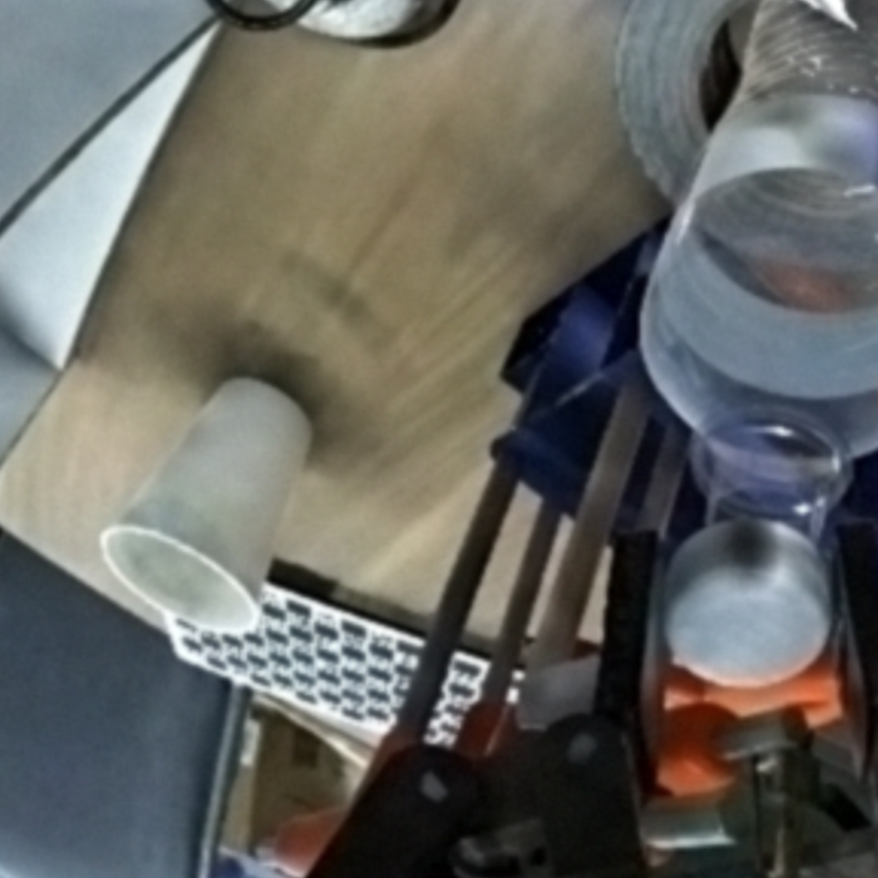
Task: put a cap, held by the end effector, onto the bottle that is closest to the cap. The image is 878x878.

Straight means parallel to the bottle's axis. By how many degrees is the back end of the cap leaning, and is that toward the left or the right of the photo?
8°, toward the right.

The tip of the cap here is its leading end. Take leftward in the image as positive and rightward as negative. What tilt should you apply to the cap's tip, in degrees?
-8°

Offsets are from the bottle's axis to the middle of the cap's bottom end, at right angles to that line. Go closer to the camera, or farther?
Farther.

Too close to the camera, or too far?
Too close.

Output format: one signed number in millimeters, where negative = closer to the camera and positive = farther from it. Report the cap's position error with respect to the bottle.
-3

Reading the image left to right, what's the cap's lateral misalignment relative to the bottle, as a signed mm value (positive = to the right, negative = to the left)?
-1 mm

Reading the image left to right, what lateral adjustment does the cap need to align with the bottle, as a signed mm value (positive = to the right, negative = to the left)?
+1 mm

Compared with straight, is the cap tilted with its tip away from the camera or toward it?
It's tilted with its tip away from the camera.

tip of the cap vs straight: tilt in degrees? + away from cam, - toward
+16°
